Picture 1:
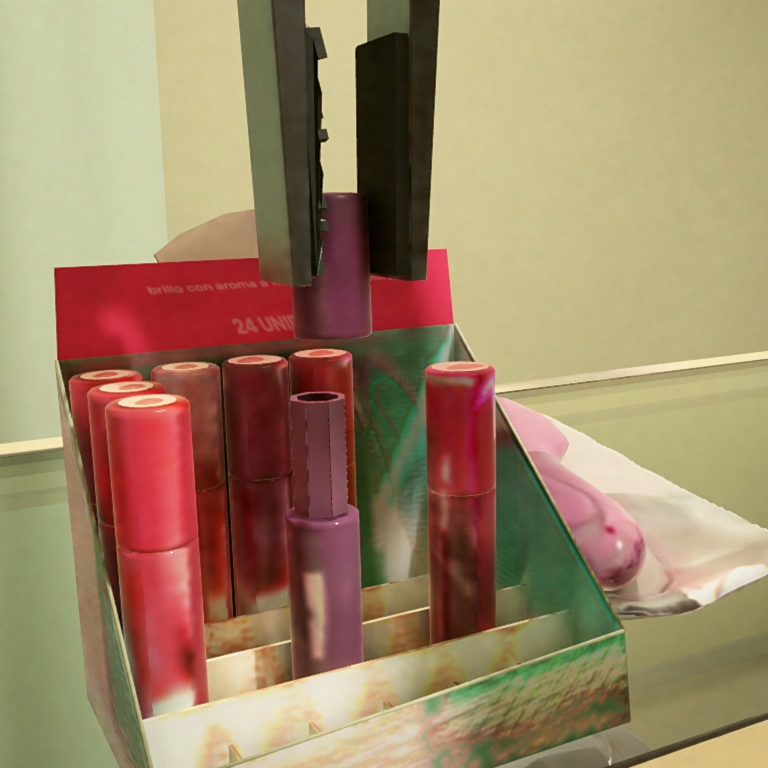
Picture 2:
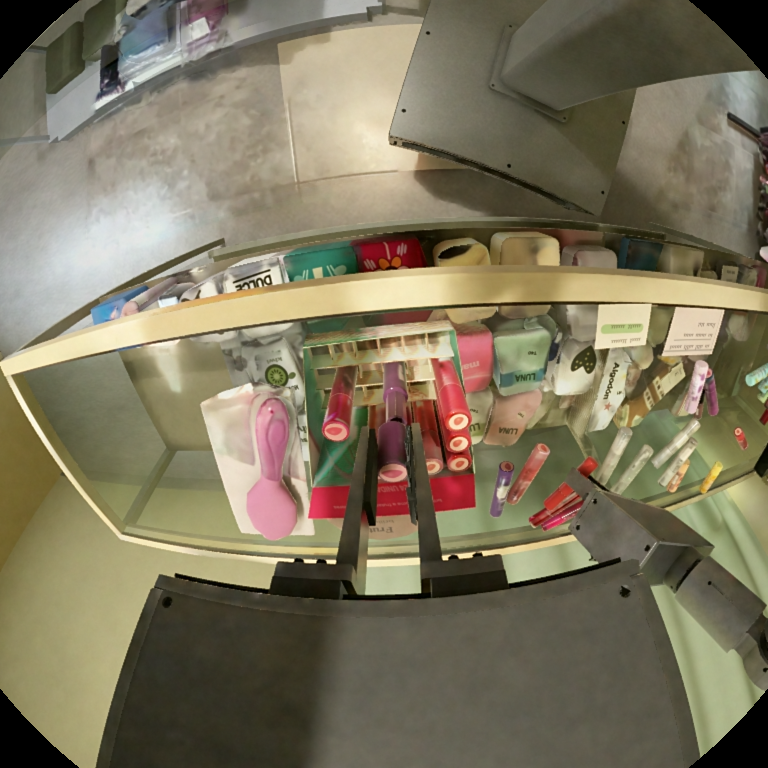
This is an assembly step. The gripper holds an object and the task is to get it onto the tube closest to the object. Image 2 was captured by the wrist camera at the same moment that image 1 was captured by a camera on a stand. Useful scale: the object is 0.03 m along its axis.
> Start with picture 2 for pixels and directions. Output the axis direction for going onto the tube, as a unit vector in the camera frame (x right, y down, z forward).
[0.01, -0.54, 0.84]

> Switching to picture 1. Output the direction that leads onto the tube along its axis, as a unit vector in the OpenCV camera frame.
[0.02, 0.98, 0.19]

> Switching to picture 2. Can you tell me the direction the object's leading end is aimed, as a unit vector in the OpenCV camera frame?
[0.01, -0.58, 0.82]

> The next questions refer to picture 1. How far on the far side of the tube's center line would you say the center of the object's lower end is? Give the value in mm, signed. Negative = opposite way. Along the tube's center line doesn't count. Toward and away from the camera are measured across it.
-4.7

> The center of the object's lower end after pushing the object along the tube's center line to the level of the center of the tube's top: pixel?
[335, 400]

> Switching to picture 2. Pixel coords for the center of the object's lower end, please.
[392, 431]

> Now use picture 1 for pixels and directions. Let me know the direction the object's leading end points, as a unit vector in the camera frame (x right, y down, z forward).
[0.03, 0.99, 0.14]

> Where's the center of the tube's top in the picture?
[317, 397]

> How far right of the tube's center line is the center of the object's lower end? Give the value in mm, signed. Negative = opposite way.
3.9

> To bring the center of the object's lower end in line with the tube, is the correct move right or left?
Left

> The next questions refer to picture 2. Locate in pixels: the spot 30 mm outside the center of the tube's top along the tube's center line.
[397, 458]

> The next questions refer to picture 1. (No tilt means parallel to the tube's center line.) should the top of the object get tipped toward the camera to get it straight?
yes

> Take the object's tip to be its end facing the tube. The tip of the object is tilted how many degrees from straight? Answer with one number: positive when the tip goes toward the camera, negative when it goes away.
+3°

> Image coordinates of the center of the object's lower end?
[333, 336]

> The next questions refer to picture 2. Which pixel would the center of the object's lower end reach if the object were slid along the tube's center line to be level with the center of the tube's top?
[392, 416]

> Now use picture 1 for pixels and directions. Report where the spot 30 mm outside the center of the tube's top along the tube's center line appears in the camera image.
[312, 262]

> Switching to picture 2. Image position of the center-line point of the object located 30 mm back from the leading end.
[393, 472]

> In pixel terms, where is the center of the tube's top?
[396, 423]

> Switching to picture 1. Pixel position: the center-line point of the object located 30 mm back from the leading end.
[327, 195]
